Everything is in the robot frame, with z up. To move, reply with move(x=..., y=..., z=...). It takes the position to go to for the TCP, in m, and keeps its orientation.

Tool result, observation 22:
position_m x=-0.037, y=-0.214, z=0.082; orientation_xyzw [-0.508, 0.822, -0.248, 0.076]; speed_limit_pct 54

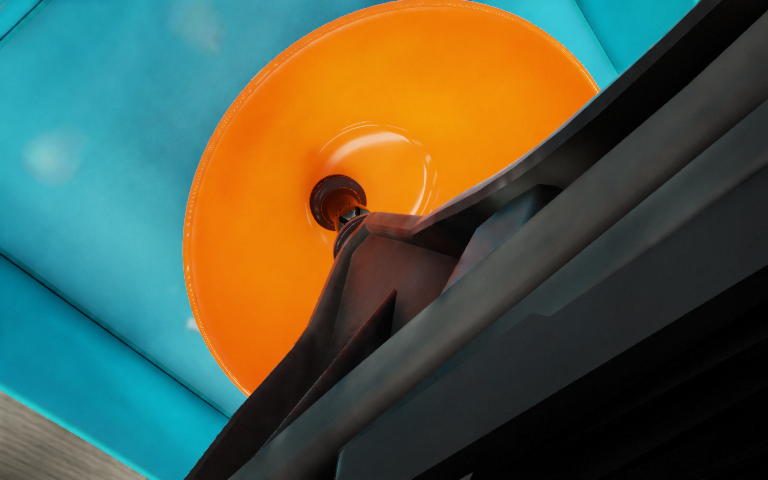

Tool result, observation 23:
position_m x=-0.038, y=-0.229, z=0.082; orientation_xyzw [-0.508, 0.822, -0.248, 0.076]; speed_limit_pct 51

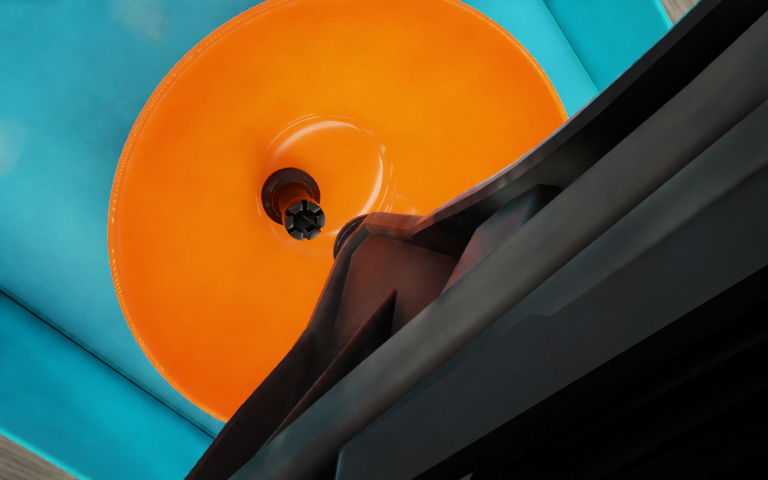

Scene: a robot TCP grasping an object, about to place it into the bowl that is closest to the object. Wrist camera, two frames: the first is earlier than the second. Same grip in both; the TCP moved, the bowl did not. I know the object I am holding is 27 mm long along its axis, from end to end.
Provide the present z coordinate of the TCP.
0.082 m

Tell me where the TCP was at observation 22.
x=-0.037, y=-0.214, z=0.082

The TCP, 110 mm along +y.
move(x=-0.038, y=-0.119, z=0.082)
